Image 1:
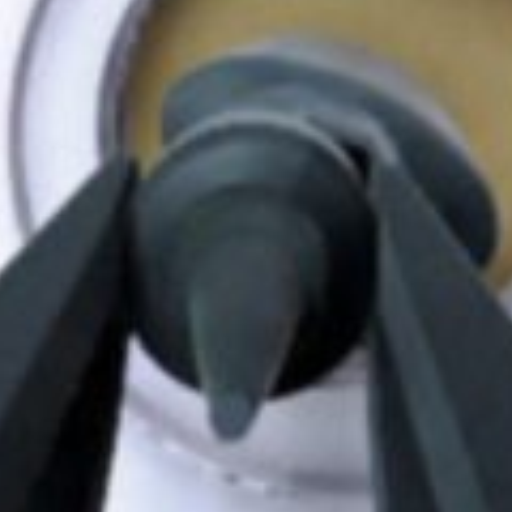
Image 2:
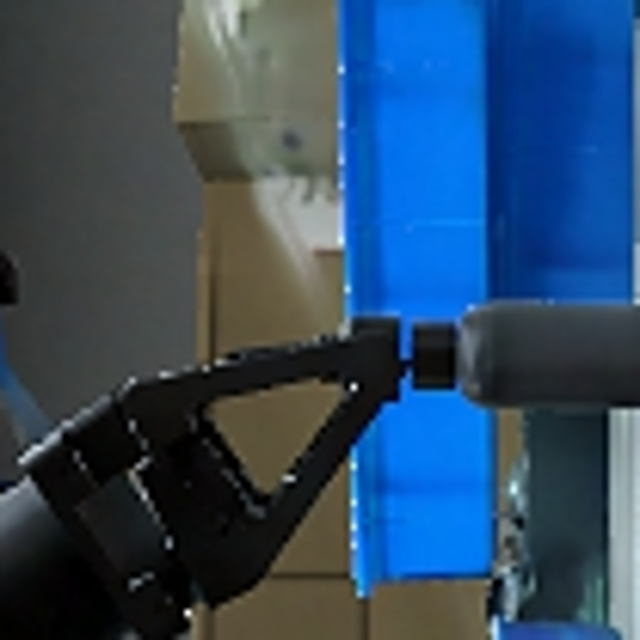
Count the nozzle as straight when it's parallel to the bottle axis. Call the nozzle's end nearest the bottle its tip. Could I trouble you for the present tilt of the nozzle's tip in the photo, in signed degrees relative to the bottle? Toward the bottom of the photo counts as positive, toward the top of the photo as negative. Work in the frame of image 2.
+2°
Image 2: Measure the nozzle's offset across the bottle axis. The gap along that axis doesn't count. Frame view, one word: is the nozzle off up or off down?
down
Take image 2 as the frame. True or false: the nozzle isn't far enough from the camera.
False
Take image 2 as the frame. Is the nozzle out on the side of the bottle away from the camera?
Yes
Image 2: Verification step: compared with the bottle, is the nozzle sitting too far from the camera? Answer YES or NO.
YES
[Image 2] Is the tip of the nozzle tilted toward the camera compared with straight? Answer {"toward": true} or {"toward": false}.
{"toward": false}
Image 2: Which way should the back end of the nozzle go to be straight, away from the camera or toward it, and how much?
Away from the camera, 6 degrees.
